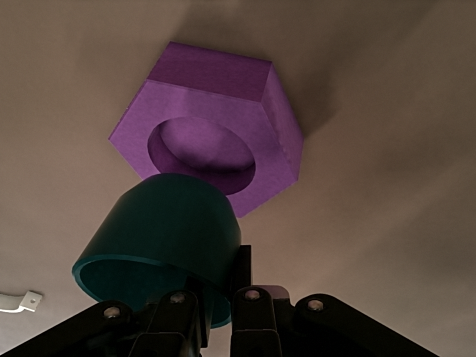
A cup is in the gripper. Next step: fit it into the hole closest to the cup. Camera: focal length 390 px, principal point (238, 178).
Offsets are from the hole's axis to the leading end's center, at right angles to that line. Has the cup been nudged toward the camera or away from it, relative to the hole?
Toward it
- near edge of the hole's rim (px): (215, 122)
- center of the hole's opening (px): (200, 160)
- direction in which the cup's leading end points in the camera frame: [0.17, -0.76, 0.62]
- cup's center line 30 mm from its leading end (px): (166, 264)
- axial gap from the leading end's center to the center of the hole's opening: 34 mm
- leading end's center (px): (185, 204)

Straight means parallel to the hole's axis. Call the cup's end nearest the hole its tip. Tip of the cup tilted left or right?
Left

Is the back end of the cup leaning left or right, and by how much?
Right, 2.4°
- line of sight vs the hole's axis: 49.2°
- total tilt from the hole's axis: 2.7°
